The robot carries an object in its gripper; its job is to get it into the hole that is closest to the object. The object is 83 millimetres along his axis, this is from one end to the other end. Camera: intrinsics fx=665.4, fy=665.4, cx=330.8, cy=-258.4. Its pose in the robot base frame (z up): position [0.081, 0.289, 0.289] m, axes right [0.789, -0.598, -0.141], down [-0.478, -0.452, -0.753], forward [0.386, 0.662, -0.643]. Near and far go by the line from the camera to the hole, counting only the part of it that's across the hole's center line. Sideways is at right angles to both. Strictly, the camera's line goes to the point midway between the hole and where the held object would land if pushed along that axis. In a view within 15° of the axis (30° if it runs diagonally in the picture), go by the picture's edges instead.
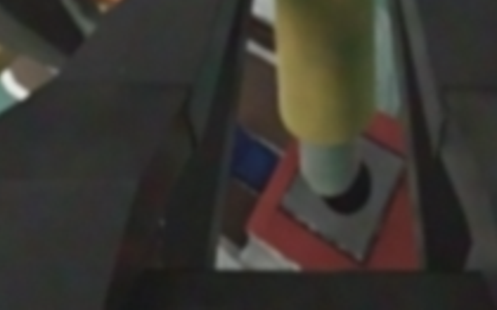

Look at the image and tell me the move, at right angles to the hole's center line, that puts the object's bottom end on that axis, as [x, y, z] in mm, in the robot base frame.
[3.9, 5.8, 0.0]

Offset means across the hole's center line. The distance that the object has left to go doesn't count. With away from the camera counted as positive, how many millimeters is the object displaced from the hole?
-6.5 mm

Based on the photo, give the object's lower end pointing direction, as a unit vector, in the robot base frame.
[-0.32, -0.24, -0.92]

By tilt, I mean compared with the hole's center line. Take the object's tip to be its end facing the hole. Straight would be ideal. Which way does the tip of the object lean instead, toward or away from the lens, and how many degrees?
Toward the lens, 18.3°

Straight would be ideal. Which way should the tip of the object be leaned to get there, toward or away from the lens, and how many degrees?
Away from the lens, 18.3°

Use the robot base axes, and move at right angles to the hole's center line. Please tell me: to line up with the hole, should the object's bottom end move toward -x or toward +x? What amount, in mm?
+x, 3.9 mm

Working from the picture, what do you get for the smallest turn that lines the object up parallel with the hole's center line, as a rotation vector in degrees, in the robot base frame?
[14, -19, 0]

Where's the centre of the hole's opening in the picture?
[345, 183]

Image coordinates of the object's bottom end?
[330, 172]

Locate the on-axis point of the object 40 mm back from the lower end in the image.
[326, 36]

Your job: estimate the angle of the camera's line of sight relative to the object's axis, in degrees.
39.1°

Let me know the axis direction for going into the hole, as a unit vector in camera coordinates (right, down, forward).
[0.14, 0.75, 0.64]

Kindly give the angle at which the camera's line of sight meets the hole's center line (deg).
17.4°

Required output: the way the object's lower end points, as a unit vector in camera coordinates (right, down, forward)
[0.02, 0.95, 0.31]

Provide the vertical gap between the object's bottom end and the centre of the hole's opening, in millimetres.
32.8 mm

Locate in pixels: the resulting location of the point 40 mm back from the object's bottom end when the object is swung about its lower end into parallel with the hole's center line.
[302, 105]

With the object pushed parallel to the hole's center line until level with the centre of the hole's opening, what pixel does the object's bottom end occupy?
[347, 213]

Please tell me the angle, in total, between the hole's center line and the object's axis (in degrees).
23.3°
